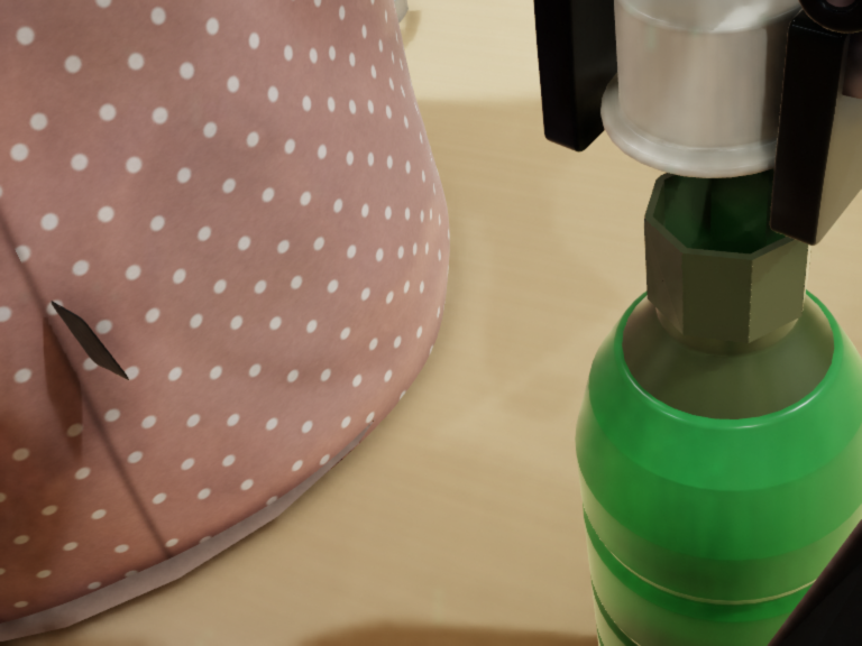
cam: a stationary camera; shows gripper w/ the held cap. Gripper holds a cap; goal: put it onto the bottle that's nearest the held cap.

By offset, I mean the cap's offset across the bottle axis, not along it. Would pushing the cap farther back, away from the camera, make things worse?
No

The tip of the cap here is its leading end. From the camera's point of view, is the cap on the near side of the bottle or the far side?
The near side.

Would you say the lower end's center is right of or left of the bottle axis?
Left

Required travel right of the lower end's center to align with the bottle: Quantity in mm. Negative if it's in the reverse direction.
2.4

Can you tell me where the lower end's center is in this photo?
(717, 107)

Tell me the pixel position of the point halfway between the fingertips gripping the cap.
(705, 158)

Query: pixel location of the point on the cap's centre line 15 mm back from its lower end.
(719, 22)

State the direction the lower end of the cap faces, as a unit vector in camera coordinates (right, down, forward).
[0.17, 0.69, 0.70]

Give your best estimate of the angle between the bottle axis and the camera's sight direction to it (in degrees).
50°

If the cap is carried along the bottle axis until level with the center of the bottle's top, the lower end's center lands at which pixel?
(716, 216)

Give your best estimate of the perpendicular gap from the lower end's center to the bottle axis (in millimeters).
4.2 mm

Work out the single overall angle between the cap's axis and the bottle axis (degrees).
1°
